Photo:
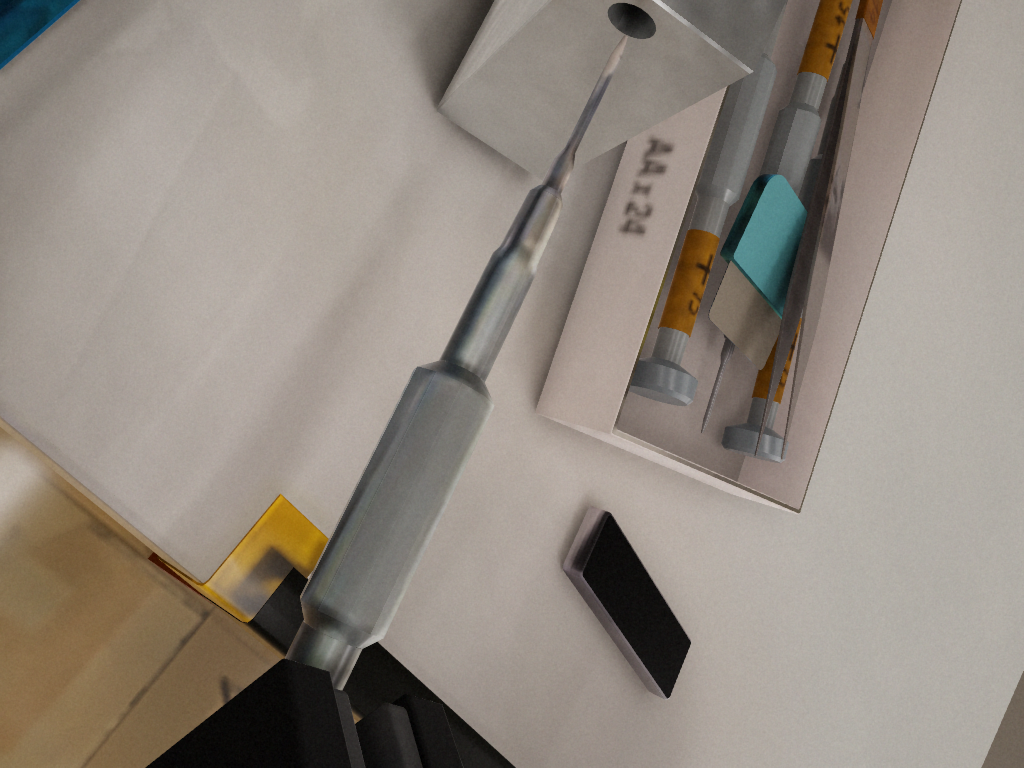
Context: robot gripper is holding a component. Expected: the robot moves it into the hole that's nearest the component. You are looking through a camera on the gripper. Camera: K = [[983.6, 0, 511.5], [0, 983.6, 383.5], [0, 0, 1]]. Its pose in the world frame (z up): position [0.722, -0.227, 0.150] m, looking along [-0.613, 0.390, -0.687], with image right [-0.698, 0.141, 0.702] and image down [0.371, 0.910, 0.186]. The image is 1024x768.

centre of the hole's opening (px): (631,21)
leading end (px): (625,36)
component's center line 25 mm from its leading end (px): (550,190)
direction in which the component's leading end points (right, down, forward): [0.42, -0.89, 0.20]
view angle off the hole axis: 58°
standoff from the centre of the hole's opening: 1.4 mm
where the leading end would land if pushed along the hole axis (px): (629,28)
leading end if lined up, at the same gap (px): (627,29)
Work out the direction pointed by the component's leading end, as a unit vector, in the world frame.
[-0.74, -0.67, 0.00]
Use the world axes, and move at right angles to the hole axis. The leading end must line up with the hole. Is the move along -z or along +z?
+z
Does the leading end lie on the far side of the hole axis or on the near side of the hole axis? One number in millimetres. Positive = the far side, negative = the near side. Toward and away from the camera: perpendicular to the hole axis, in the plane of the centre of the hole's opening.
1.8
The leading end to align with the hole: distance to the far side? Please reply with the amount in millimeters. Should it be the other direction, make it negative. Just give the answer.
-1.8
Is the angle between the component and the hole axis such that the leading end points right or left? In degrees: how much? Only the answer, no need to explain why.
0°
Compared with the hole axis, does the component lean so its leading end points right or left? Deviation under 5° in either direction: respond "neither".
neither
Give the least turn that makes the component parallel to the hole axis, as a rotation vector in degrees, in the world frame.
[0, 0, 0]
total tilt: 0°
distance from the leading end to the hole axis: 1.8 mm
